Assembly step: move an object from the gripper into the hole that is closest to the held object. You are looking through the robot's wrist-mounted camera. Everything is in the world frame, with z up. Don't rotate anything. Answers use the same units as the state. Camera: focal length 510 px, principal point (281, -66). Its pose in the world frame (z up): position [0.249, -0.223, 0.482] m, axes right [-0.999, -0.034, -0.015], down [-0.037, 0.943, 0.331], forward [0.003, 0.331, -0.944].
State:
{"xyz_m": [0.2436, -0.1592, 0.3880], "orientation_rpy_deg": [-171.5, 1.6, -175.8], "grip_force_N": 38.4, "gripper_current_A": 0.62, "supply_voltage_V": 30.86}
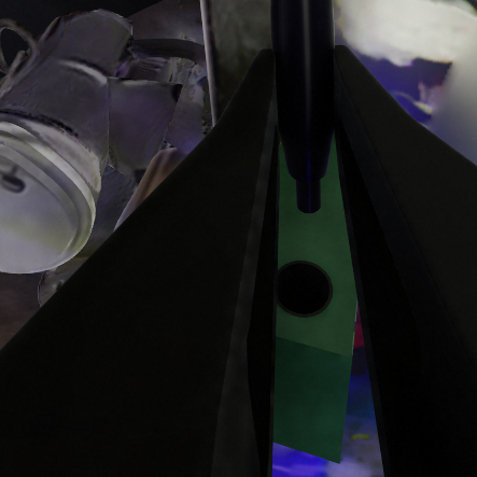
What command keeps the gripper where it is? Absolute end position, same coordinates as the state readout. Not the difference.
[0.2436, -0.1592, 0.3880]

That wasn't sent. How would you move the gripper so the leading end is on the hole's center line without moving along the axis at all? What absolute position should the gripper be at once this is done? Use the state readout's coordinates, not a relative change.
[0.2438, -0.1592, 0.3878]
